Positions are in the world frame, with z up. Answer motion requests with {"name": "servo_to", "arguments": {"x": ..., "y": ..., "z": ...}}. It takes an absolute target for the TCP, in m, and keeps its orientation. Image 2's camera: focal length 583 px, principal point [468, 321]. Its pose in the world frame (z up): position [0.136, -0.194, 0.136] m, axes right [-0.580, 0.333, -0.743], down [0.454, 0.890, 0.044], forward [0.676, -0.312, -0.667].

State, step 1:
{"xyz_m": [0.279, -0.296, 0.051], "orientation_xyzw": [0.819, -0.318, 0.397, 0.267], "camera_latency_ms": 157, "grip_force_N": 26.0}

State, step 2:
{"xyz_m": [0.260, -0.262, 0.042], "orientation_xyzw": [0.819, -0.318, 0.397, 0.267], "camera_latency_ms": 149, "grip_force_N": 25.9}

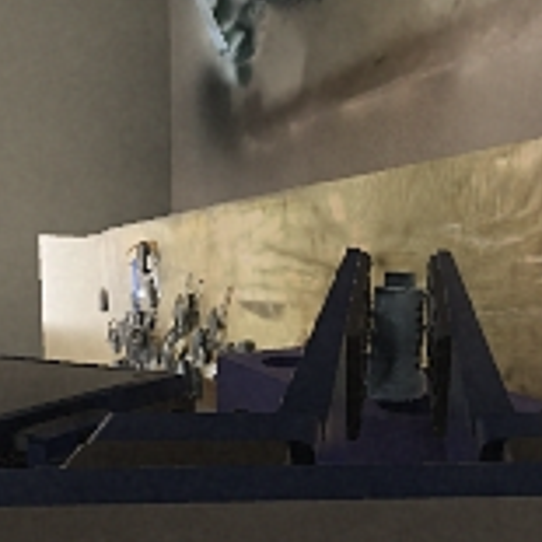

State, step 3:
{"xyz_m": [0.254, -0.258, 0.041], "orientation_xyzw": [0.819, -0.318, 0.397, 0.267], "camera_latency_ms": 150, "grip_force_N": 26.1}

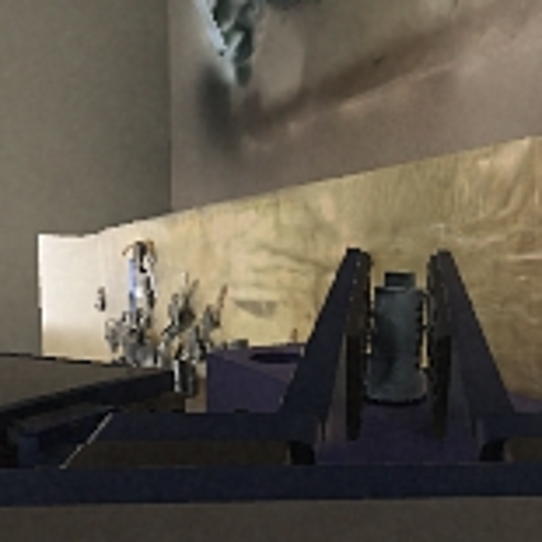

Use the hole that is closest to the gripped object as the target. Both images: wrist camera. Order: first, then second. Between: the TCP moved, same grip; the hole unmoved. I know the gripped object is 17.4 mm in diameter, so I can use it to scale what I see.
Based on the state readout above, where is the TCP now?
[0.254, -0.258, 0.041]
